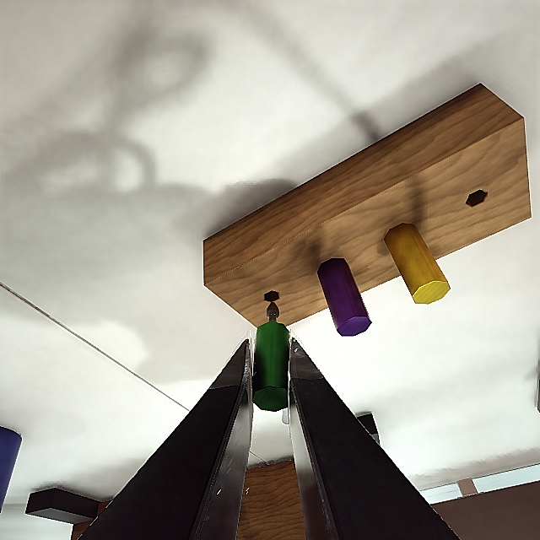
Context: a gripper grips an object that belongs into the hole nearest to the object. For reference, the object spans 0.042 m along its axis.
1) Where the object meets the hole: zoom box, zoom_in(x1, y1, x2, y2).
zoom_in(200, 260, 330, 390)
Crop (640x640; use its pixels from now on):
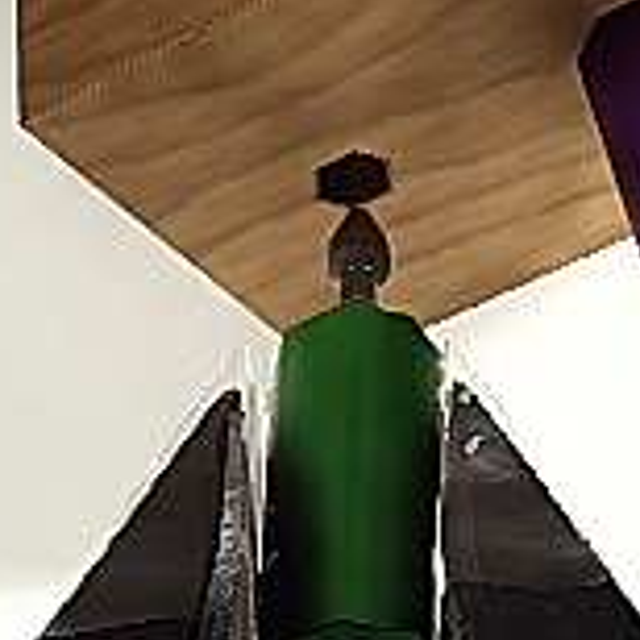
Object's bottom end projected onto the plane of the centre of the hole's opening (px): [348, 151]
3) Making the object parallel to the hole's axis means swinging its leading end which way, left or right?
Left
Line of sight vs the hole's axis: 52°
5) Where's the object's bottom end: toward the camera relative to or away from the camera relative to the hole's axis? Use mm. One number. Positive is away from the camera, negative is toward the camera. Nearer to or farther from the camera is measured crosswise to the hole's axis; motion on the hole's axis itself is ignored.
-3.9
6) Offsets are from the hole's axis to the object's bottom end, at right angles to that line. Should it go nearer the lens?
No
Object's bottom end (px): [358, 214]
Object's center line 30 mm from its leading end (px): [356, 524]
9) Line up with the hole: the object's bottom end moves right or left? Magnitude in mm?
Right, 0.1 mm
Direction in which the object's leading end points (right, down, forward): [0.01, -0.56, 0.83]
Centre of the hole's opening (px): [354, 182]
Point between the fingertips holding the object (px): [358, 410]
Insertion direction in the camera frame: [-0.13, -0.73, 0.67]
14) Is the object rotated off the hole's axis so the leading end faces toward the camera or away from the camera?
Away
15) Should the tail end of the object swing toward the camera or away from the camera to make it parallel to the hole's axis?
Away
